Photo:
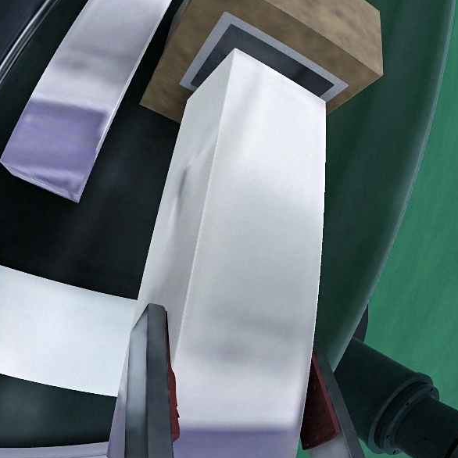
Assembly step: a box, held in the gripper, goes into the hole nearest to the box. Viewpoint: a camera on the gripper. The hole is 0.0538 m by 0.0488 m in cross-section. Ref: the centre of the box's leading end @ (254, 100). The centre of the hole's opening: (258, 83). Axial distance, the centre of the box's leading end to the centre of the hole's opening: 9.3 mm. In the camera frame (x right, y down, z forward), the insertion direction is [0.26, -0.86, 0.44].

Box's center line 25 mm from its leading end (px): (247, 145)
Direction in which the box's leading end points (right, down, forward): [0.16, -0.87, 0.47]
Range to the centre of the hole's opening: 17.4 cm
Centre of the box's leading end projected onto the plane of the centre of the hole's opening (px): (258, 86)
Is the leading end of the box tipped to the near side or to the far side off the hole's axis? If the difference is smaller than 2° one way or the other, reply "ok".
ok
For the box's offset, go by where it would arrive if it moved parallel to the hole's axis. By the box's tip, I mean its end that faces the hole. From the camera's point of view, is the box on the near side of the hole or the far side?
The far side.
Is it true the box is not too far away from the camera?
No
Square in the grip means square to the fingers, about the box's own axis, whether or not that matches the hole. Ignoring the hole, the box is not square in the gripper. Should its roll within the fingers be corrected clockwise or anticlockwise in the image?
Anticlockwise
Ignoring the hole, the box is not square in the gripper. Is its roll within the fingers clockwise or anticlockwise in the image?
Clockwise
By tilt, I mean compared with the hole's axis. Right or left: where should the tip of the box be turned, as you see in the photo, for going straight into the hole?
right
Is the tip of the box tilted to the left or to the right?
The tip is tilted to the left.
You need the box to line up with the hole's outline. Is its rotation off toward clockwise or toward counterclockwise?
It's off toward clockwise.
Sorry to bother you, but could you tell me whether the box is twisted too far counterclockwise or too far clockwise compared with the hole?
Clockwise
